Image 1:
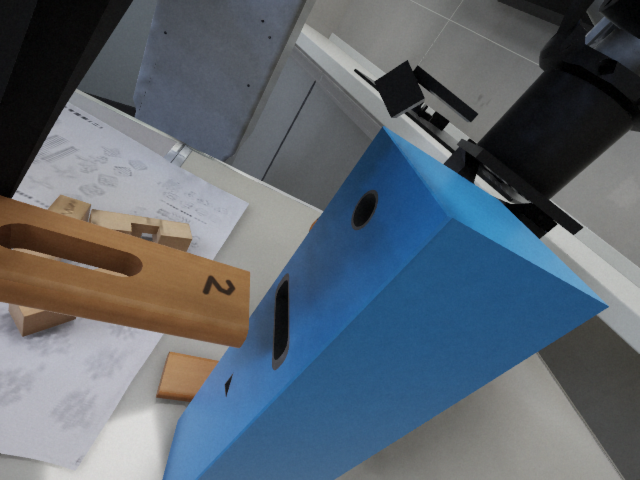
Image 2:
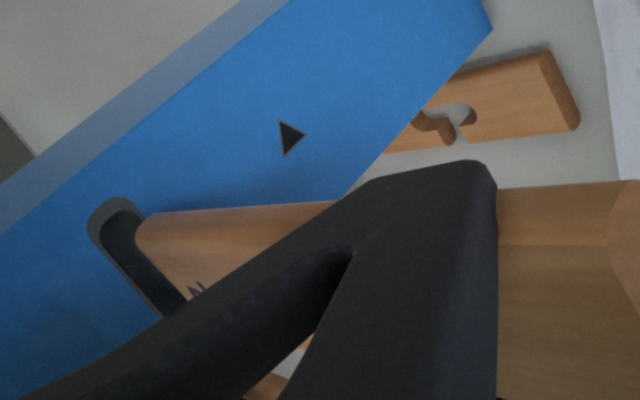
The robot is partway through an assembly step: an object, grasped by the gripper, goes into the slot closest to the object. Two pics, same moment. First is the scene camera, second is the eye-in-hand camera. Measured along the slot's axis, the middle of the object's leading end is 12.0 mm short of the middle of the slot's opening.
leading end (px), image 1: (244, 306)
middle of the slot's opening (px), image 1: (281, 316)
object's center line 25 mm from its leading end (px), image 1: (159, 284)
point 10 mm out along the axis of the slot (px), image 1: (252, 307)
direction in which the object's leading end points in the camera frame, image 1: [0.85, 0.33, 0.42]
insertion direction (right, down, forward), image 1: [0.85, 0.37, 0.37]
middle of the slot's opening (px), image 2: (153, 269)
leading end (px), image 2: (191, 272)
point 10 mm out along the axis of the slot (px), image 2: (175, 274)
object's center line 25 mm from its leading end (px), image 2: (258, 279)
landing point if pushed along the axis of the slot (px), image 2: (163, 267)
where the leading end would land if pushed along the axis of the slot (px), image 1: (278, 317)

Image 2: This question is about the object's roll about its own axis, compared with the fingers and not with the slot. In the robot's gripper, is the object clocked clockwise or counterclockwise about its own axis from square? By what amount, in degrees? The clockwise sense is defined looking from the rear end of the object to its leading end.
1 deg counterclockwise

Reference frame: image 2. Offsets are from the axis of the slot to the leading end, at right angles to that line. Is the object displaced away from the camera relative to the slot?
Yes

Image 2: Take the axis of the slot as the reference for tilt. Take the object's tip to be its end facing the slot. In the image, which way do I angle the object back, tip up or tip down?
Tip up

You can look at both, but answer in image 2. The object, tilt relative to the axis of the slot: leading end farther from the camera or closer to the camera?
farther

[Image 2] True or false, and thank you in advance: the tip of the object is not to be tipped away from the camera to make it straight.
True

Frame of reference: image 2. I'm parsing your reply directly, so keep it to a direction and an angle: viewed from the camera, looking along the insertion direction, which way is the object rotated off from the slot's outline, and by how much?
counterclockwise 2°

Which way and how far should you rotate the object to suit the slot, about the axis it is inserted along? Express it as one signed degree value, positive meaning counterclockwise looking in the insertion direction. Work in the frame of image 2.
-2°

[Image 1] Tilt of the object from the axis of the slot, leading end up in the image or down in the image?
up

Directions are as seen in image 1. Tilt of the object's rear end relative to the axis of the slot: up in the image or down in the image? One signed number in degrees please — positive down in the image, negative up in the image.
3
